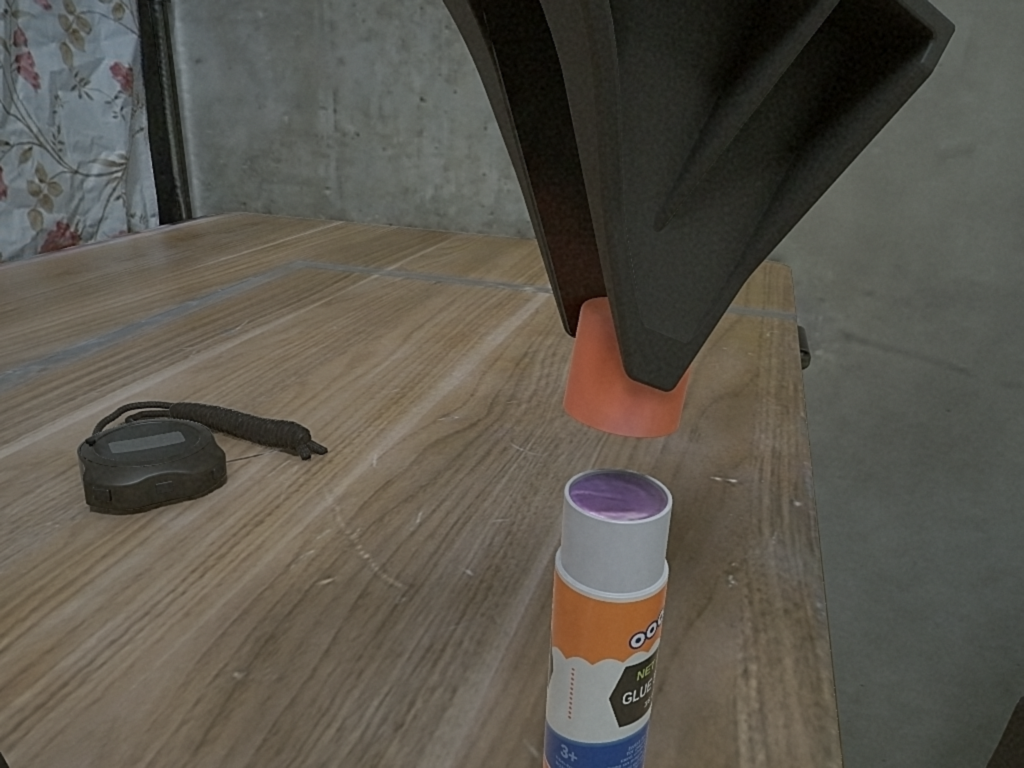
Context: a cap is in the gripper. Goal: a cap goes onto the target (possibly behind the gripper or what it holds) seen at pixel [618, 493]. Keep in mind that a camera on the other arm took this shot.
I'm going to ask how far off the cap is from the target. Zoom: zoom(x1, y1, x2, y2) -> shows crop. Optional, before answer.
zoom(500, 310, 760, 570)
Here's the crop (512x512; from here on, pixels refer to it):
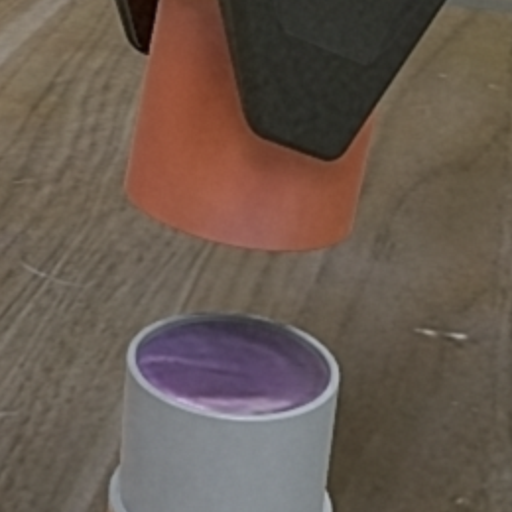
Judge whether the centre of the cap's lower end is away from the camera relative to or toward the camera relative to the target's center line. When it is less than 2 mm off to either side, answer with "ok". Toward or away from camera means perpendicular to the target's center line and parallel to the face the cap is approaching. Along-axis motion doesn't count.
away
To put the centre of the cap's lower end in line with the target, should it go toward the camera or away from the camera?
toward
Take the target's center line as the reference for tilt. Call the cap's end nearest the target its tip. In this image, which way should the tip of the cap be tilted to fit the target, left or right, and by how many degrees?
Right, 6 degrees
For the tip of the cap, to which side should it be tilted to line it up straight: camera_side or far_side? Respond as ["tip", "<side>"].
["tip", "far_side"]
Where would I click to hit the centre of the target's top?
[232, 360]
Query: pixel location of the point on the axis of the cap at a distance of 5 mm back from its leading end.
[245, 164]
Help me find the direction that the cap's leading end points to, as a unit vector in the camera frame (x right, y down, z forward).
[-0.13, 0.93, 0.34]
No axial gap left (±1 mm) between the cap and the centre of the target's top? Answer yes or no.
no
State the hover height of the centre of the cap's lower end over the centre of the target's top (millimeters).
16 mm
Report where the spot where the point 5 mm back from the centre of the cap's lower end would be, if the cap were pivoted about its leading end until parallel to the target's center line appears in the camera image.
[240, 165]
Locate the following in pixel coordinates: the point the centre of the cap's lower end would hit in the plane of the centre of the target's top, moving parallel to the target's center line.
[226, 319]
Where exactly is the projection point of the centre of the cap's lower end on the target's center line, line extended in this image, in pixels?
[243, 240]
